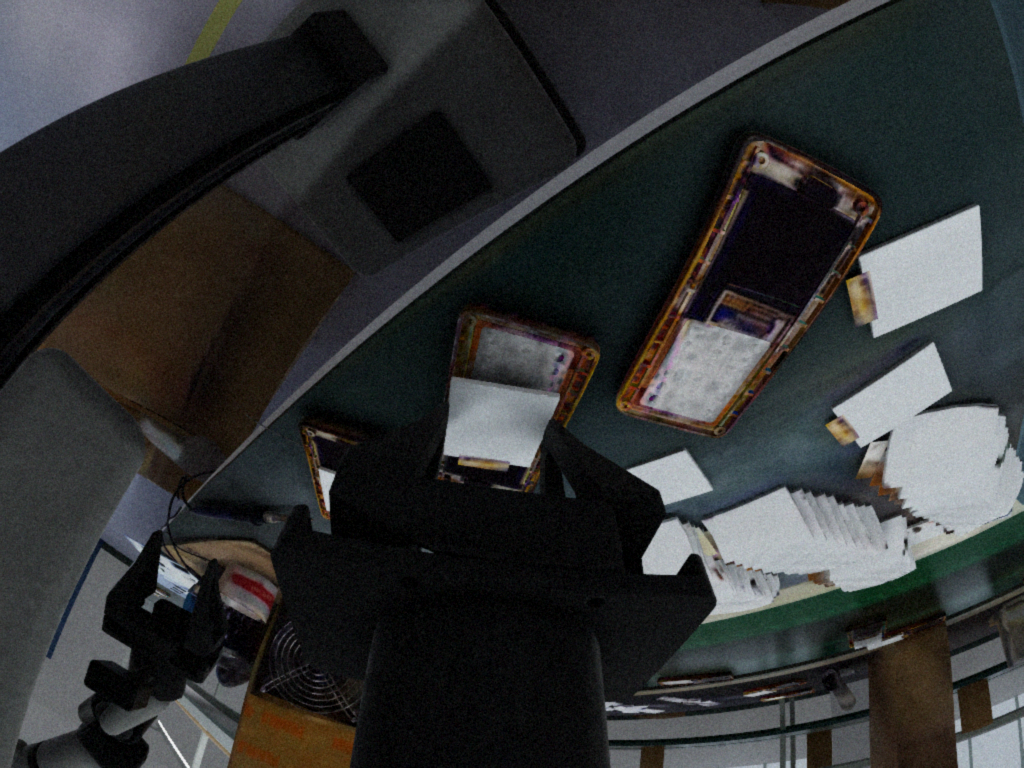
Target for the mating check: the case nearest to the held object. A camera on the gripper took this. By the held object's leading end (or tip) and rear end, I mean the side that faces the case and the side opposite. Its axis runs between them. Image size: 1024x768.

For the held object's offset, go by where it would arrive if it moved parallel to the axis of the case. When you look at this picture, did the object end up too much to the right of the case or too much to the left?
left

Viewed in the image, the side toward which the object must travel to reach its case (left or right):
Right

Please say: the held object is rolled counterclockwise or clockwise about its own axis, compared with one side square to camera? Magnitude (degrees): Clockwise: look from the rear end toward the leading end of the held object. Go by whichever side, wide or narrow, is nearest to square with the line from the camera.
4.7° clockwise

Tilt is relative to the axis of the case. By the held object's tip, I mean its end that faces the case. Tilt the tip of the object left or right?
Right

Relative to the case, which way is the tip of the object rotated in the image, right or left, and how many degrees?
Left, 5.5 degrees

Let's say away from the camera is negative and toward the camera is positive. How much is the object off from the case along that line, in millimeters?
+11.4 mm

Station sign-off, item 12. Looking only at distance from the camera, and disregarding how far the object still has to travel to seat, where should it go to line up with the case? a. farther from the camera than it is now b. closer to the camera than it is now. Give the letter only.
a

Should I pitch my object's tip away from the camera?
Yes.

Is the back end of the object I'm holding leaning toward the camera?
No.

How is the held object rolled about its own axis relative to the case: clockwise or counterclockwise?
Counterclockwise

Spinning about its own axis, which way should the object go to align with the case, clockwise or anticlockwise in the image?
It should go clockwise.
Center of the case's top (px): (499, 429)
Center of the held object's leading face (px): (495, 425)
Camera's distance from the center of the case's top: 21.2 cm
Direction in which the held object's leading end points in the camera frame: [0.07, -0.79, 0.61]
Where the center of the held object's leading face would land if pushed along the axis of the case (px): (498, 412)
